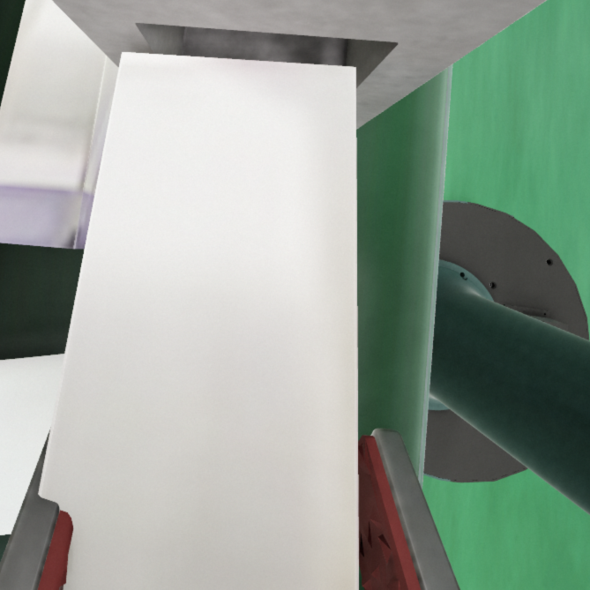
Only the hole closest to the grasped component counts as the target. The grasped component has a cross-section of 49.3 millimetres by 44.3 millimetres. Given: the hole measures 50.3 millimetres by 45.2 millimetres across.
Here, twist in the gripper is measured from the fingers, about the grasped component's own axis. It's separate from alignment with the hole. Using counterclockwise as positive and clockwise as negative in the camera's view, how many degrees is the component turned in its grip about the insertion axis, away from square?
+7°
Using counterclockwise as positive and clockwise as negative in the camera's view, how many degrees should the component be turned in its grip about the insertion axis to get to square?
-7°
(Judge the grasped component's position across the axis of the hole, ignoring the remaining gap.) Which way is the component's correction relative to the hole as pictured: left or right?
Right
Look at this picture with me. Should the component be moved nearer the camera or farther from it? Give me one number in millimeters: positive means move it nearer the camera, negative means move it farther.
+6.7 mm
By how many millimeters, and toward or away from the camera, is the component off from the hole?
6.7 mm away from the camera.
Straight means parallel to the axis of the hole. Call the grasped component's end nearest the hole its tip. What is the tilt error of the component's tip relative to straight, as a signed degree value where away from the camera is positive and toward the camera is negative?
+9°
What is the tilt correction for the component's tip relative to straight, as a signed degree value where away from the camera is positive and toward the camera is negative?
-9°
